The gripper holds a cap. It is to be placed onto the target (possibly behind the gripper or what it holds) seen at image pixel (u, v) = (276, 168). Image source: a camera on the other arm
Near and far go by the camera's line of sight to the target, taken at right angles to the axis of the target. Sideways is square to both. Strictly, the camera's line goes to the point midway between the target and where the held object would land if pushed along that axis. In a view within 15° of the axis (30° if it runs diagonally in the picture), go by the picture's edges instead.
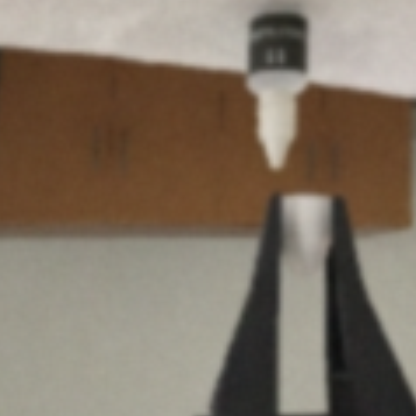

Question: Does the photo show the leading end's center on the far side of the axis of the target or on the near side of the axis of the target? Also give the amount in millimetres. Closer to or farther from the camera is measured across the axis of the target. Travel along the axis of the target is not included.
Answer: Hard to tell from this view: probably between 30.0 mm to the near side and 2.0 mm to the near side. A closer look or another angle would help.
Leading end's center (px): [304, 199]
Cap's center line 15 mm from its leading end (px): [304, 244]
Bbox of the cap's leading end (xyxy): [276, 194, 332, 203]
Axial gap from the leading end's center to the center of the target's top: 11.9 mm
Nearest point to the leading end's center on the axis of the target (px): [276, 202]
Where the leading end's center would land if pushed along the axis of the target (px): [304, 163]
